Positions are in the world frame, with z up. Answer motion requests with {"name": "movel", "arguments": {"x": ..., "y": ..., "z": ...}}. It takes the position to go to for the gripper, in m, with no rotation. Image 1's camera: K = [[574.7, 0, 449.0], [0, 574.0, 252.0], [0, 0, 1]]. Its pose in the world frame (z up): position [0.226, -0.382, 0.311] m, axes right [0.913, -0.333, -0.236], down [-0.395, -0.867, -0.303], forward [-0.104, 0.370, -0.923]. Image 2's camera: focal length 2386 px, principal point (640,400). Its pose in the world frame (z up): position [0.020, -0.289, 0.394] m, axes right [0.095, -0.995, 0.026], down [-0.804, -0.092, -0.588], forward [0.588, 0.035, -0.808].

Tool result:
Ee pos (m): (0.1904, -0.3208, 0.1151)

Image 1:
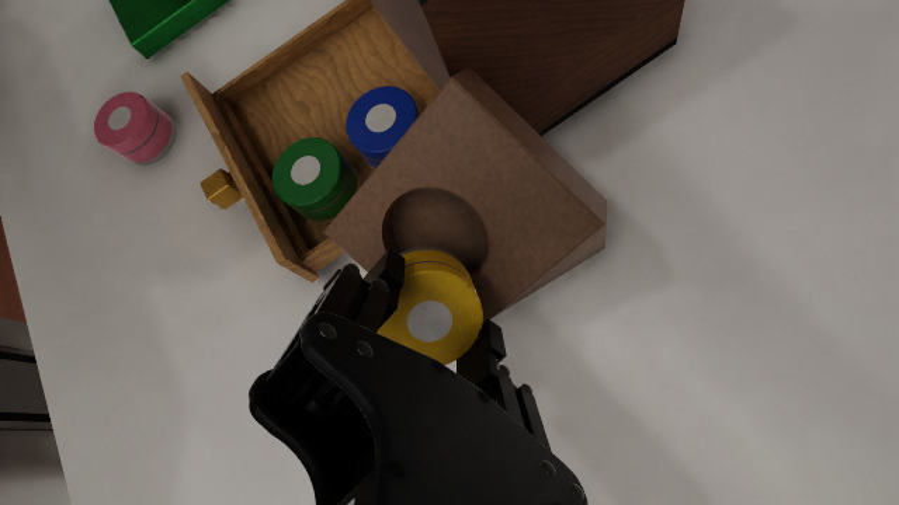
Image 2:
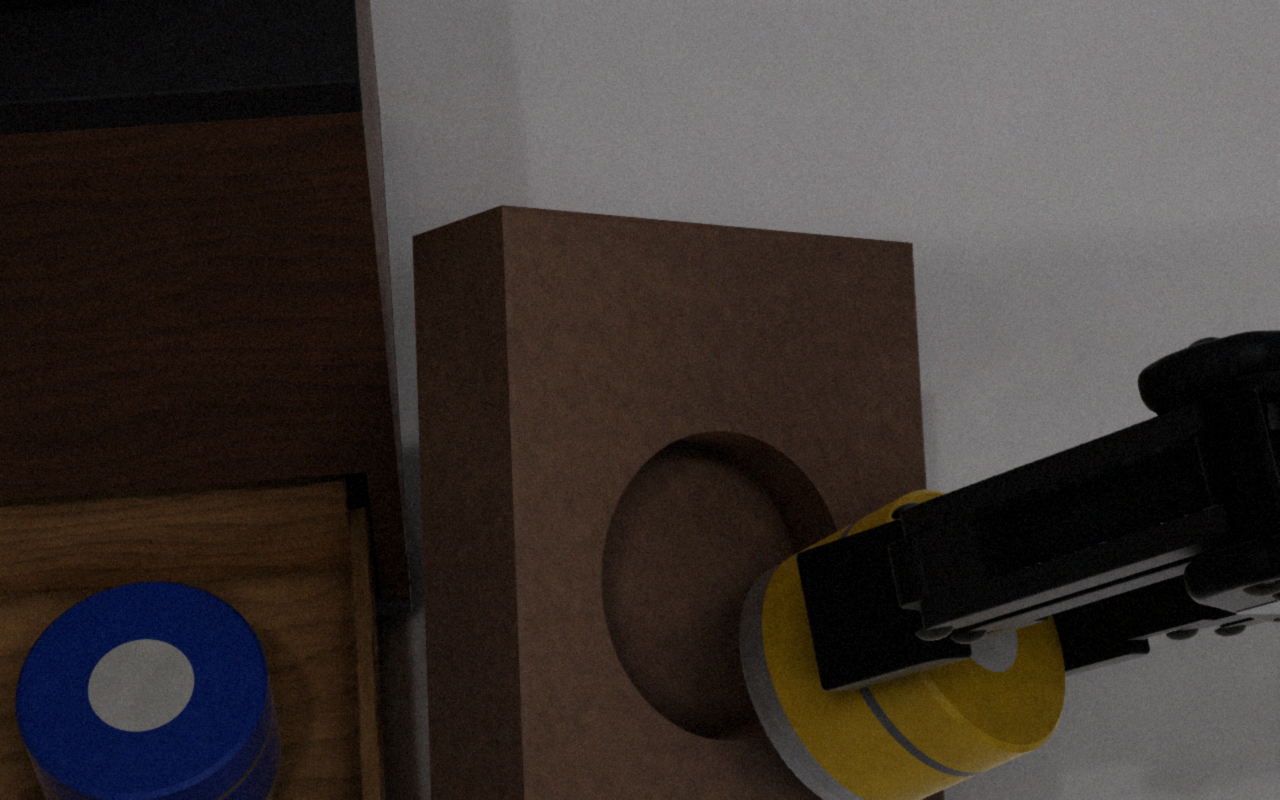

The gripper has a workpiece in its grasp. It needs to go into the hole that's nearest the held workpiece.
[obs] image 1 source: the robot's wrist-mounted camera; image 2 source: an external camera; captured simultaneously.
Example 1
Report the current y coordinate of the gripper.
-0.3208 m
